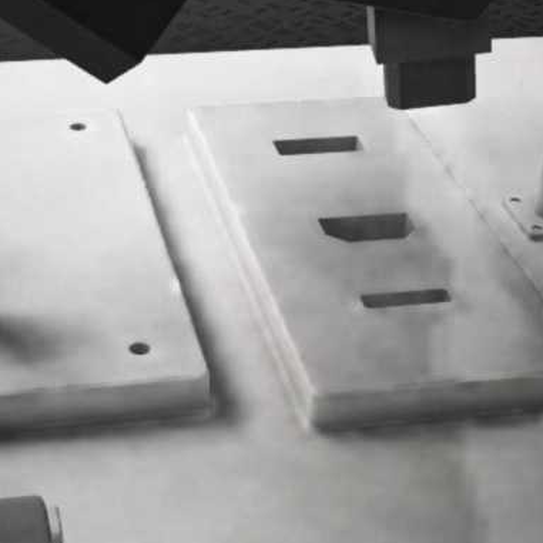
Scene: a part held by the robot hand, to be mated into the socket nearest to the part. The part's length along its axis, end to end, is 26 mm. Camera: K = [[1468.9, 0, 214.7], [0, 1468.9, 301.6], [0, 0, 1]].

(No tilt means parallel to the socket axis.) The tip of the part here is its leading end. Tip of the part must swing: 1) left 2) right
1

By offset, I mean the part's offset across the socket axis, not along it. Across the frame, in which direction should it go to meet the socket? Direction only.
left

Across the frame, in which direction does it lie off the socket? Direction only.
right

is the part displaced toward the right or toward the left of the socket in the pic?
toward the right
